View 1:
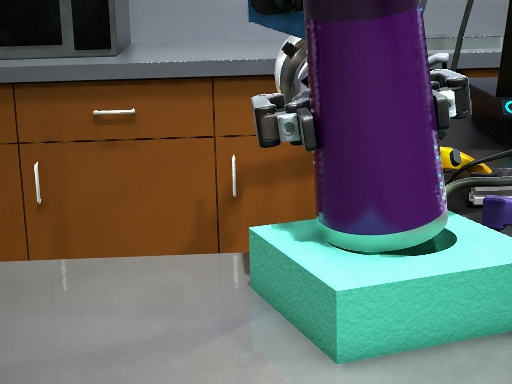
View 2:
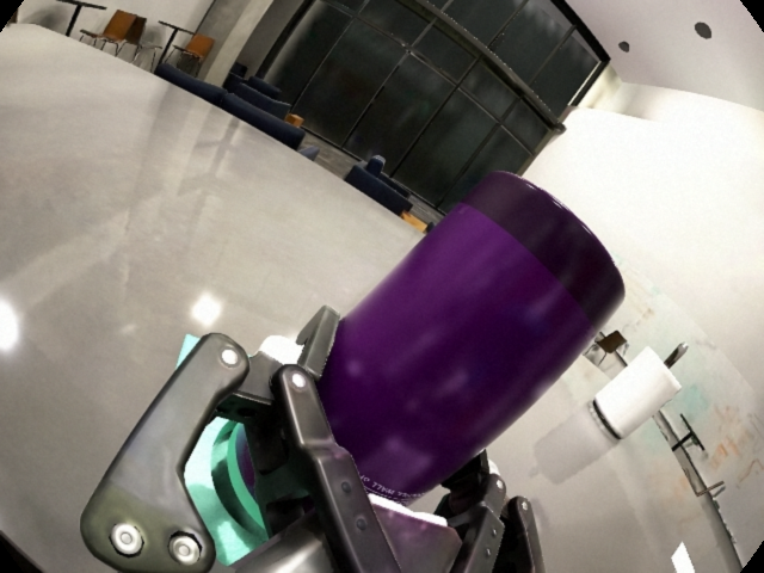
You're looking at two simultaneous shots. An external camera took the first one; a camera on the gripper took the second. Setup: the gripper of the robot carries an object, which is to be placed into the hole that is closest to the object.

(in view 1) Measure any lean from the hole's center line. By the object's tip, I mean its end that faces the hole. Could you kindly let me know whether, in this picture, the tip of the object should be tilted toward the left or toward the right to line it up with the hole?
The tip should be tilted toward the left.
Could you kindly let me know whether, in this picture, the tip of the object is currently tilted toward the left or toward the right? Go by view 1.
The tip is tilted toward the right.
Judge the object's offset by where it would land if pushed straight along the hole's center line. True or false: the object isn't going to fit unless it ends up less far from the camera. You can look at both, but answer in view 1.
True
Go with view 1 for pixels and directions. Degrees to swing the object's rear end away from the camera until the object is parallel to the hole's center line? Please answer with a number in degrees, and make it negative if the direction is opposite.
10
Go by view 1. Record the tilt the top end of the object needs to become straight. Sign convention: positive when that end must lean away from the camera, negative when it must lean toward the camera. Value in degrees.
10°
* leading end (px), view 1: (382, 222)
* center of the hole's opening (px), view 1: (390, 236)
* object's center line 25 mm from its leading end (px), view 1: (378, 187)
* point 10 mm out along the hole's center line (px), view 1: (390, 221)
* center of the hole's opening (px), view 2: (288, 472)
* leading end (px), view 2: (302, 474)
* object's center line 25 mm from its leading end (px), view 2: (330, 453)
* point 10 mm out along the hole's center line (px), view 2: (295, 466)
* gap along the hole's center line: 9 mm
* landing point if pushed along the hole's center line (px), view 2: (295, 479)
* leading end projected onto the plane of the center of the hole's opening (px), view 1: (382, 235)
